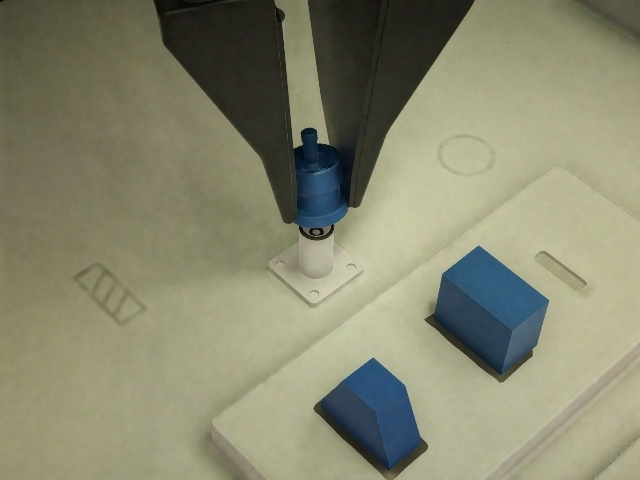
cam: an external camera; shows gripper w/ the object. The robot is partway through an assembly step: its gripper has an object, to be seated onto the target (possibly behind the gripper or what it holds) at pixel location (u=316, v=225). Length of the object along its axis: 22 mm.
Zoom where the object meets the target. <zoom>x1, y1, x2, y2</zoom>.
<zoom>220, 70, 410, 260</zoom>
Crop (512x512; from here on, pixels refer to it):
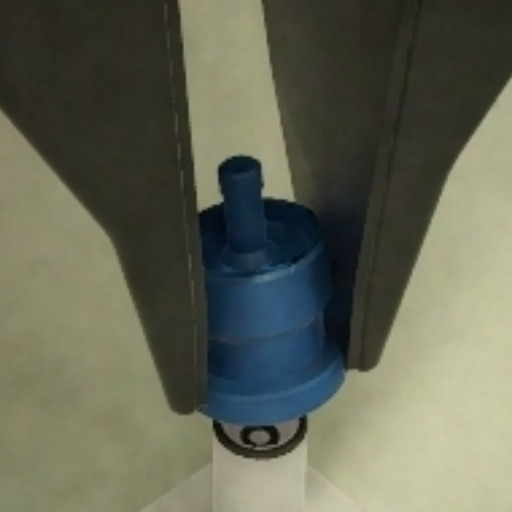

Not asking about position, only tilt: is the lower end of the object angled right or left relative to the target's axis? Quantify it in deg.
7 degrees right

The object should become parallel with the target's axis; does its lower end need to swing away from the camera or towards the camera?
Away

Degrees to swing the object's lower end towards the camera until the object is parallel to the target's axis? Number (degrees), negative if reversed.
-13

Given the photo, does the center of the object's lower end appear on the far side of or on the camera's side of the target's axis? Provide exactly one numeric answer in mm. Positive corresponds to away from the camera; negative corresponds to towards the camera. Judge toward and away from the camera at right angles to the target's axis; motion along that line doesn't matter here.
1.8

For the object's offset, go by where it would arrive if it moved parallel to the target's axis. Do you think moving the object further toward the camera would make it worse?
No

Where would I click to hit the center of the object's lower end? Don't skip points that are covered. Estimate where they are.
(264, 380)

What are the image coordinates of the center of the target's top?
(260, 419)

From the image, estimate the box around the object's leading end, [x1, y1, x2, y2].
[181, 333, 347, 430]

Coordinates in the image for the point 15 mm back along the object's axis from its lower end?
(247, 237)

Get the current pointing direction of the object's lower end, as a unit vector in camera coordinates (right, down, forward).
[0.10, 0.80, 0.59]

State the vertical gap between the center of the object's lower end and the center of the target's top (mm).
3.1

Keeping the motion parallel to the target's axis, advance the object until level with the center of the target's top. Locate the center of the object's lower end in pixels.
(263, 403)

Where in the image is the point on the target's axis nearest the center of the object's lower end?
(261, 396)

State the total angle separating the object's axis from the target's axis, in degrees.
14
